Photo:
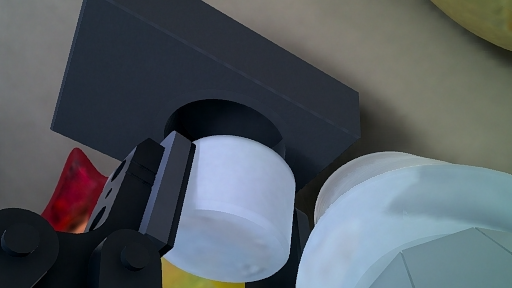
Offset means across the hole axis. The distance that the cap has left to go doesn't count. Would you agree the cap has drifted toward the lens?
No
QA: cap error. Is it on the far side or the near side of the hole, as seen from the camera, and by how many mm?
Far side, 2.6 mm
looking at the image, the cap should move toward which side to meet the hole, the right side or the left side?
the left side
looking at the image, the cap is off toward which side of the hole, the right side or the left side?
the right side
